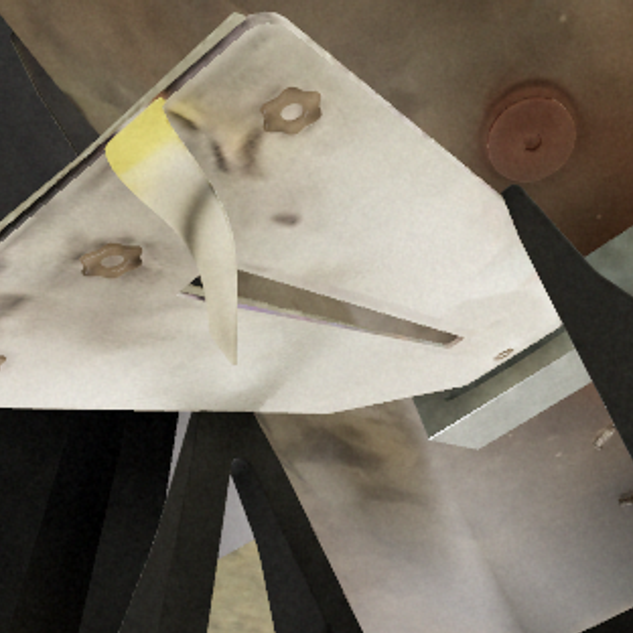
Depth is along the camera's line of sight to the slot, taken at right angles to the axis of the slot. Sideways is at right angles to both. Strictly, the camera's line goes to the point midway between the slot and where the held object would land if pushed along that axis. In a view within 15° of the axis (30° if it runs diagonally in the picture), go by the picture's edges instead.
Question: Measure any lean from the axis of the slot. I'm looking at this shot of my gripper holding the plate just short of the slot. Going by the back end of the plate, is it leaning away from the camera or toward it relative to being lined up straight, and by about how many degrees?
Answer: Toward the camera, 7.4°
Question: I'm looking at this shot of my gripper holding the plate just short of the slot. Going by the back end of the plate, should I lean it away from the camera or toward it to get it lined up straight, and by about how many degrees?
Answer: Away from the camera, 7.4°
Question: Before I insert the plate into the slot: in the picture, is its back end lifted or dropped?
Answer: Dropped
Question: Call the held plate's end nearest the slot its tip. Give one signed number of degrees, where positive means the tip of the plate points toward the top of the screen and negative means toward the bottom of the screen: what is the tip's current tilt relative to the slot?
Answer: 6.0
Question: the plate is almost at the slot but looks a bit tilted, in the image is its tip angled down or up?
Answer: its tip is angled up.
